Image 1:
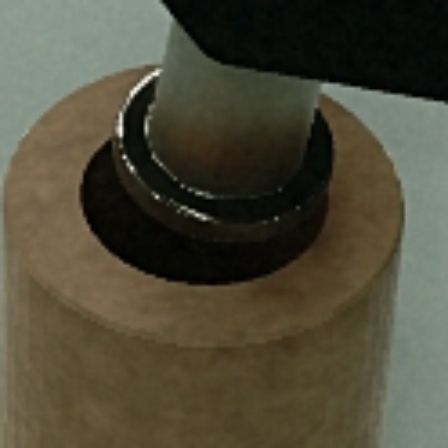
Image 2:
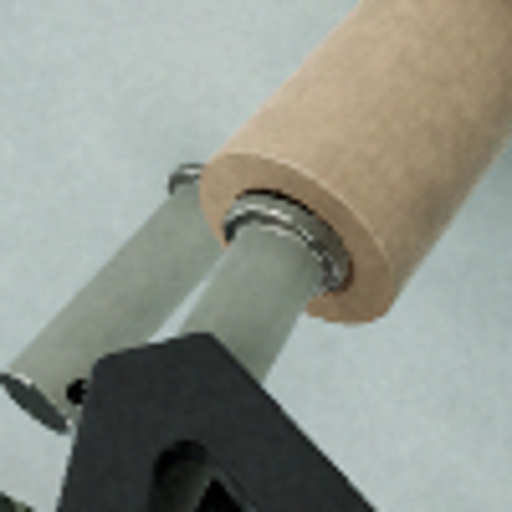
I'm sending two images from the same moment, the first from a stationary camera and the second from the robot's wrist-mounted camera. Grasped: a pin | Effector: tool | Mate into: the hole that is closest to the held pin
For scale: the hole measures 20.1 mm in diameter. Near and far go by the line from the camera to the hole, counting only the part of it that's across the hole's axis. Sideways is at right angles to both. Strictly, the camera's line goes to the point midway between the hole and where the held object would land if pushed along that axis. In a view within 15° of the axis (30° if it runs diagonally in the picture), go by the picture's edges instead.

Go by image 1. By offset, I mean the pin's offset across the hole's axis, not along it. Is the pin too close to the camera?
No.
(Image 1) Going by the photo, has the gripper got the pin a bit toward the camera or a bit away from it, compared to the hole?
A bit away from the camera, 3 mm.
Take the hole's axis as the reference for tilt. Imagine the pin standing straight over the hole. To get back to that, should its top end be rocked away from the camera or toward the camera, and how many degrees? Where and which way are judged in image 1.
Away from the camera, 5 degrees.
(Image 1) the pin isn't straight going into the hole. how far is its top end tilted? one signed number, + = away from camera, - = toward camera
-5°
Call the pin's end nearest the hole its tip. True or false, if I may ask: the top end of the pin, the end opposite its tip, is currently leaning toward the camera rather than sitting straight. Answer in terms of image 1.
True
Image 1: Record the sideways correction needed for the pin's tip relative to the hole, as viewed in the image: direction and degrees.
Right, 7°
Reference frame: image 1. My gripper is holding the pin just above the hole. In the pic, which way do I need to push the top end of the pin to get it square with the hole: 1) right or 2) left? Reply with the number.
2
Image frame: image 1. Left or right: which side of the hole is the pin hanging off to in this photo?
right
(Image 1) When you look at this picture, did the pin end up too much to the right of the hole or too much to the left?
right
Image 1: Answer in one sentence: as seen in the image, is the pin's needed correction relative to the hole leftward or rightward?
Its needed correction is leftward.
